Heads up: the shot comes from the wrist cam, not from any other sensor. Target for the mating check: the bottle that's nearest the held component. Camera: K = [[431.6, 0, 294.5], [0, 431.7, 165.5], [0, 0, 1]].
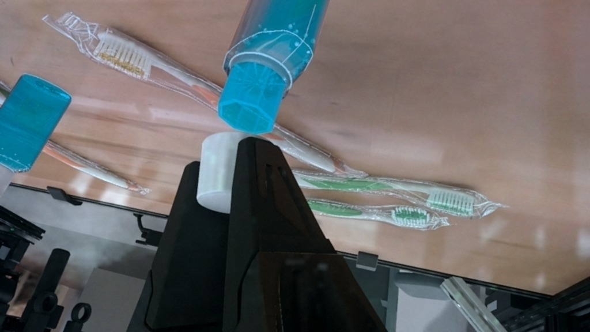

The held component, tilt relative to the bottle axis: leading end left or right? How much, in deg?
Left, 12 degrees

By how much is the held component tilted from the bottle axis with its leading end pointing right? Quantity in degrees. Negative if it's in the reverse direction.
-12

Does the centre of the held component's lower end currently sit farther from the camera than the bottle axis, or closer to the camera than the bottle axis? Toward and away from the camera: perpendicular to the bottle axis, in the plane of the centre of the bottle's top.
Farther

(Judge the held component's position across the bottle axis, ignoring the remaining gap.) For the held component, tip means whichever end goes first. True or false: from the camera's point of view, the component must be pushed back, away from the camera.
False

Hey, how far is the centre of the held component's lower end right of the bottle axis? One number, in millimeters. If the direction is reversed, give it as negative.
1.7

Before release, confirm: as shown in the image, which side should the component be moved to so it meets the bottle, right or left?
Left
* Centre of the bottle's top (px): (244, 117)
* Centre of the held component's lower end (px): (240, 147)
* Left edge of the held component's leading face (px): (202, 142)
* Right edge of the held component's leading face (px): (276, 153)
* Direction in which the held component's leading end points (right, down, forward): [0.04, -0.92, 0.38]
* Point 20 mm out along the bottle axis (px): (223, 177)
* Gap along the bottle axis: 5.2 mm
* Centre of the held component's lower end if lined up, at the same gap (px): (239, 132)
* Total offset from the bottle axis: 9.6 mm
